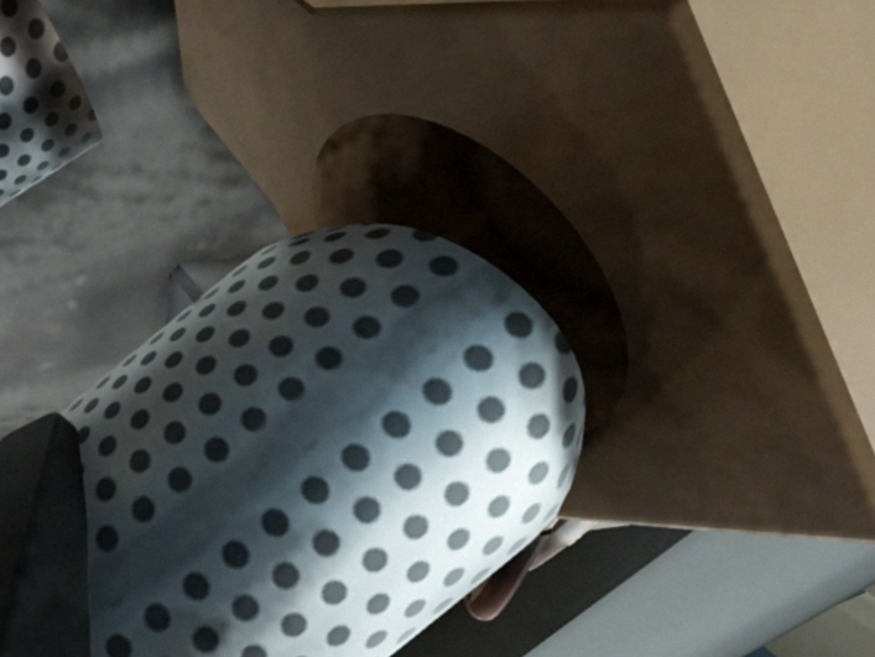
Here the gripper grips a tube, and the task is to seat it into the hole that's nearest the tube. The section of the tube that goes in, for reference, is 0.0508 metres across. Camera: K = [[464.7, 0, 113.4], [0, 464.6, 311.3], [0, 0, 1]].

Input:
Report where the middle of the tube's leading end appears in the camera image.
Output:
[425, 330]
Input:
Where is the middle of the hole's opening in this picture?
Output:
[422, 279]
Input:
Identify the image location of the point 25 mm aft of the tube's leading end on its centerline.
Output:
[294, 437]
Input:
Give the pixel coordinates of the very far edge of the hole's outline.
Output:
[363, 319]
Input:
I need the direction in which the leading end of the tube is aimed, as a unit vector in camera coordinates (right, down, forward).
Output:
[0.76, -0.65, -0.05]
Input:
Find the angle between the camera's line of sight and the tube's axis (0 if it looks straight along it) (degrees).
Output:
69
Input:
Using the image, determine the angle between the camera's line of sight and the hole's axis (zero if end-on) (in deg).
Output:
61
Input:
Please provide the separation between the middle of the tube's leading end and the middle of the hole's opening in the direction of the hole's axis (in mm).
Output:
4.9
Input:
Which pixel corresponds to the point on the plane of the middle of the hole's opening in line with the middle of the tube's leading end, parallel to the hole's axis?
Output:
[454, 314]
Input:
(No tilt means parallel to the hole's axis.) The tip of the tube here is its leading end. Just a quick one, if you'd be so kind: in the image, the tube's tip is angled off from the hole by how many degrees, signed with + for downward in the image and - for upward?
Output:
-10°
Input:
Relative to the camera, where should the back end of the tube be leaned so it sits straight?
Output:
Toward the camera
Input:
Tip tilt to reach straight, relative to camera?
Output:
5° away from the camera.
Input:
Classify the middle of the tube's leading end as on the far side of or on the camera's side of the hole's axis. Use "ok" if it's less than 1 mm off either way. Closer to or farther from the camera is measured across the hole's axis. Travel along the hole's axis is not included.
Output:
ok
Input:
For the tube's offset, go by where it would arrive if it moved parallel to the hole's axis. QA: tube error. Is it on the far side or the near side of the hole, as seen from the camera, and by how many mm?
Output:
Near side, 0.8 mm
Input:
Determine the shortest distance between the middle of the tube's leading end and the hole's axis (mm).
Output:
6.7
